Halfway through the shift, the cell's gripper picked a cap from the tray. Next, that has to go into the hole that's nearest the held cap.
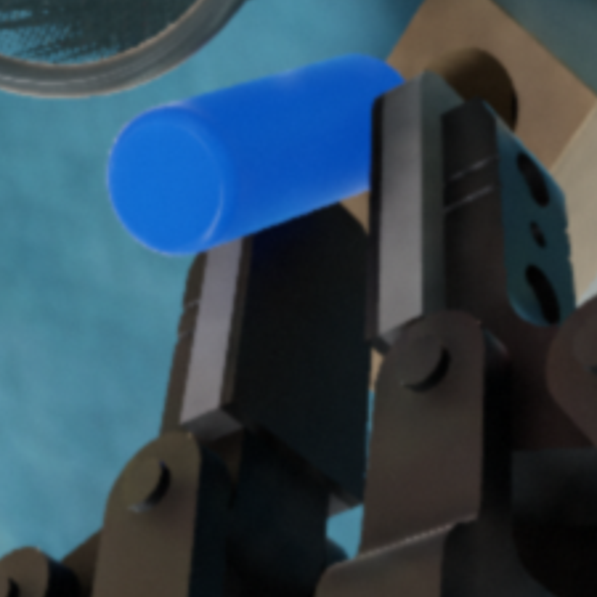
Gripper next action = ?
Swing the cap's back end 7° toward the top of the picture and 13° further from the camera, pivoting on its leading end. Move the cap 1.3 mm toward the top of the picture and 2.7 mm further from the camera. Then guide it straight in.
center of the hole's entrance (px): (464, 109)
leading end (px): (357, 121)
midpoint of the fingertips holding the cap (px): (373, 210)
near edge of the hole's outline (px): (517, 108)
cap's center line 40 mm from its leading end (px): (176, 179)
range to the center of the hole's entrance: 20.5 cm
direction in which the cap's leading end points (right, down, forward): [0.35, -0.08, 0.93]
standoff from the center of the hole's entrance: 26.5 mm
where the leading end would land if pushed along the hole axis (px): (480, 118)
